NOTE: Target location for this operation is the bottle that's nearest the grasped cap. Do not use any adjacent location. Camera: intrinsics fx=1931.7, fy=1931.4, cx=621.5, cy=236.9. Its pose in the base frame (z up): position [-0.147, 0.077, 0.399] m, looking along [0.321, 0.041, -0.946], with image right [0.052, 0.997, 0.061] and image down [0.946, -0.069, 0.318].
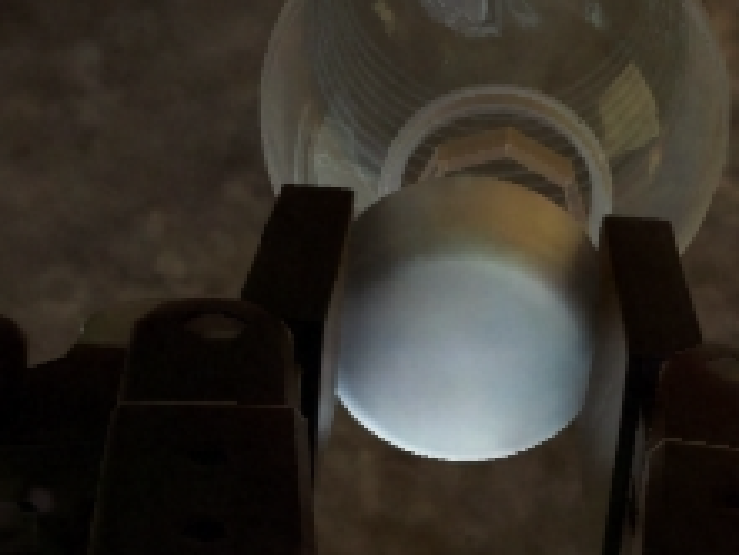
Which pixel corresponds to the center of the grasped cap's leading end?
(467, 292)
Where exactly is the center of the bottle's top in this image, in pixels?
(496, 236)
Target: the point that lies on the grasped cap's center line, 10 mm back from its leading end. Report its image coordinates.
(463, 353)
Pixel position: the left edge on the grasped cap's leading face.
(328, 288)
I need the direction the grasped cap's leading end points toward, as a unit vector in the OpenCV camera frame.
[-0.03, -0.54, 0.84]
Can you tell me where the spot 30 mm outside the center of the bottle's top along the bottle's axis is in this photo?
(496, 333)
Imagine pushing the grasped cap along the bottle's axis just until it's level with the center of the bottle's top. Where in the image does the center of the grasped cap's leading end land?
(471, 197)
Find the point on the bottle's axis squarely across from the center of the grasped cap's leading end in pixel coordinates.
(496, 337)
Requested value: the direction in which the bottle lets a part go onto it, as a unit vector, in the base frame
[0.00, 0.00, -1.00]
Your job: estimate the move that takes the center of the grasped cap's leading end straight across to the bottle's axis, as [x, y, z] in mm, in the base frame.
[4.9, 2.5, 0.0]
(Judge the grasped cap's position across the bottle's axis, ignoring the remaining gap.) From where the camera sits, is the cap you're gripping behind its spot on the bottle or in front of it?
In front
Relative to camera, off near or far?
Near
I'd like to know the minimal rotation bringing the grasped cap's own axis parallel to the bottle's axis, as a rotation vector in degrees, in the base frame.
[-2, -14, 0]
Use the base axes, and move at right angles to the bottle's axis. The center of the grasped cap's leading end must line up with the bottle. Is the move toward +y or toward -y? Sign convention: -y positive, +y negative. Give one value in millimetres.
-2.5
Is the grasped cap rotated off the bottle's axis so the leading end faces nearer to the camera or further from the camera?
nearer
